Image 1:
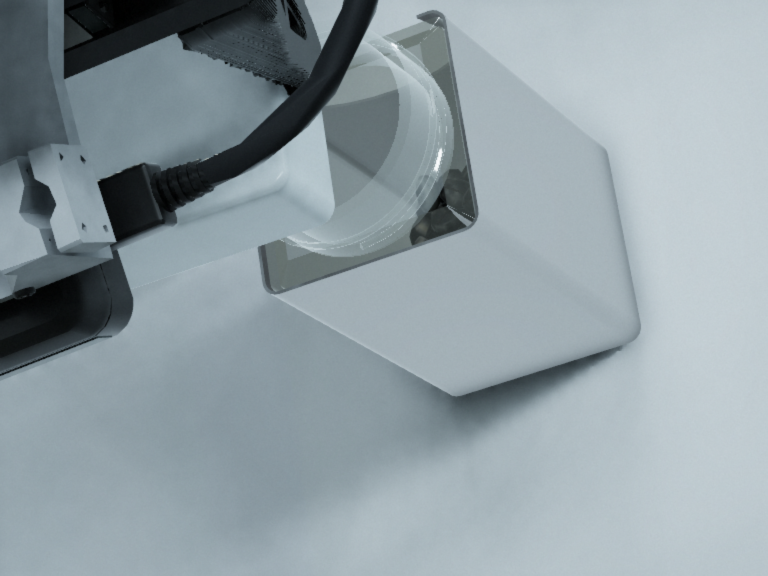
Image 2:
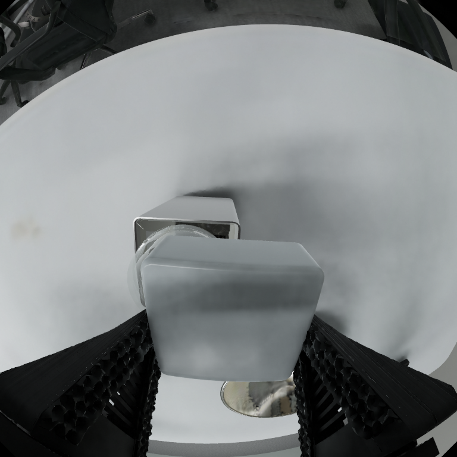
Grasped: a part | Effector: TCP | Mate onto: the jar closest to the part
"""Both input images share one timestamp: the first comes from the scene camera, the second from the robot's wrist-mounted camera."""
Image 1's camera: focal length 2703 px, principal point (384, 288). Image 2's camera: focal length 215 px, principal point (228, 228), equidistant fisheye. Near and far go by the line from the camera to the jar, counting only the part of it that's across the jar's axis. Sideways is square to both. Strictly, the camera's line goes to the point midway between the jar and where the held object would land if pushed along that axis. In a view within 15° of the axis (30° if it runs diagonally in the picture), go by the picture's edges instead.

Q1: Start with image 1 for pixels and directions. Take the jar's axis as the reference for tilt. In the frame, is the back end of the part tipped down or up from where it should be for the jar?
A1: up

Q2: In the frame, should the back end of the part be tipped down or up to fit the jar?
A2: down

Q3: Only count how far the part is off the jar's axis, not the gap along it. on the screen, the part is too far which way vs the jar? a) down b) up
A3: a

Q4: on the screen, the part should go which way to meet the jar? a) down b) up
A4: b

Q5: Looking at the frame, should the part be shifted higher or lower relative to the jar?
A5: Higher

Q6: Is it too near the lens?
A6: No
